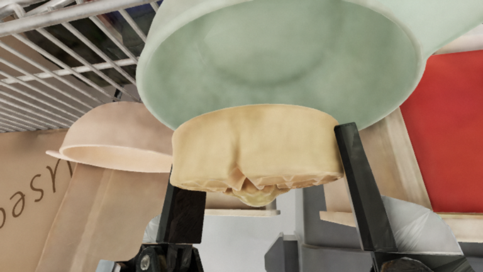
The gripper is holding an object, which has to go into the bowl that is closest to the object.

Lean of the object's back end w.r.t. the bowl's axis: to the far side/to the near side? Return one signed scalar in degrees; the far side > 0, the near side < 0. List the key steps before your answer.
If it were straight, the object would be seen about 69° from end-on
It's seen about 72° from end-on
Its back end leans 72 - 69 = 3° to the far side, so its leading end points to the near side
Answer: 3
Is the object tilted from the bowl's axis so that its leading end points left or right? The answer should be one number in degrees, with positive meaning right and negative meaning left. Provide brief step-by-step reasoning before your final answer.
Leading end at (253, 137)
30 mm back along its center line: (257, 203)
If it were straight, that would be at (254, 203)
The difference has a component of 3.3 px right
At about 2.35 px/mm, that's 3.3 / 2.35 = 1.4 mm
Its back end leans asin(1.4 / 30) = 3° that way, so its leading end points left
Answer: -3
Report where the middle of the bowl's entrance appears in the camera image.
(266, 114)
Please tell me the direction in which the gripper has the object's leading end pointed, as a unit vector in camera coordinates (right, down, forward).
[-0.04, -0.95, 0.32]
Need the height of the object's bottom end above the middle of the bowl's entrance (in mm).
12.5 mm
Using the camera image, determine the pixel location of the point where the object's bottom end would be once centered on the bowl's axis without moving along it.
(267, 138)
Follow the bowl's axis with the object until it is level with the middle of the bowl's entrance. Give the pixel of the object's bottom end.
(253, 114)
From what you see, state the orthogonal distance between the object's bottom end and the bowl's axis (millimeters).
6.8 mm
